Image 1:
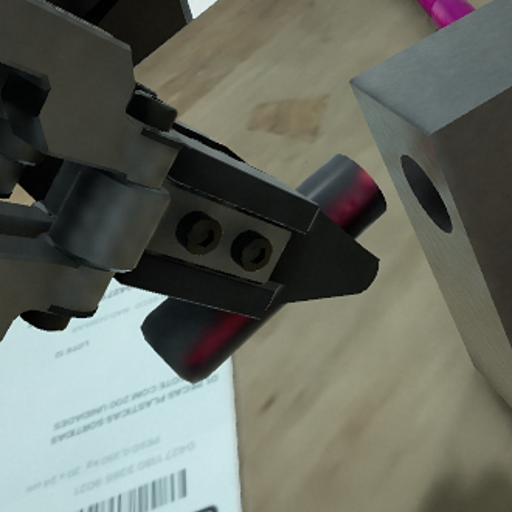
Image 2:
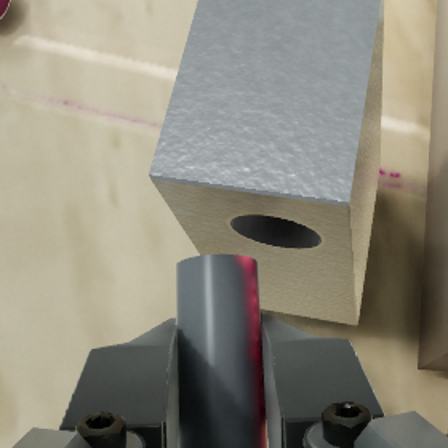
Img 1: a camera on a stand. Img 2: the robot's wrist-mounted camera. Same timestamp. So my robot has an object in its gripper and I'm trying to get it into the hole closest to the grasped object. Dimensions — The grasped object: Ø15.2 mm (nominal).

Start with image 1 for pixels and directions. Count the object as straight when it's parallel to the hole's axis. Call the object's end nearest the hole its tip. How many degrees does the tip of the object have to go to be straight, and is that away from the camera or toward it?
10°, toward the camera
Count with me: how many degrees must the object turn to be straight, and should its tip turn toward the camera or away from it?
10 degrees, toward the camera.
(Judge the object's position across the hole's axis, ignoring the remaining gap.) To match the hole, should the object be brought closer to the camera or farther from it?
Closer
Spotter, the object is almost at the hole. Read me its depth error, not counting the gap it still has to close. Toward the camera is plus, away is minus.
-5.2 mm
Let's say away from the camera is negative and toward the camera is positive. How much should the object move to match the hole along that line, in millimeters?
+5.2 mm
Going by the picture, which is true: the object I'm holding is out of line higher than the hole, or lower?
higher
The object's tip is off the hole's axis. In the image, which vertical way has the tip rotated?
Up
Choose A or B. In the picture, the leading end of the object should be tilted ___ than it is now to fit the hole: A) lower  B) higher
A
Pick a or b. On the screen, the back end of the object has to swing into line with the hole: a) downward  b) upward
b
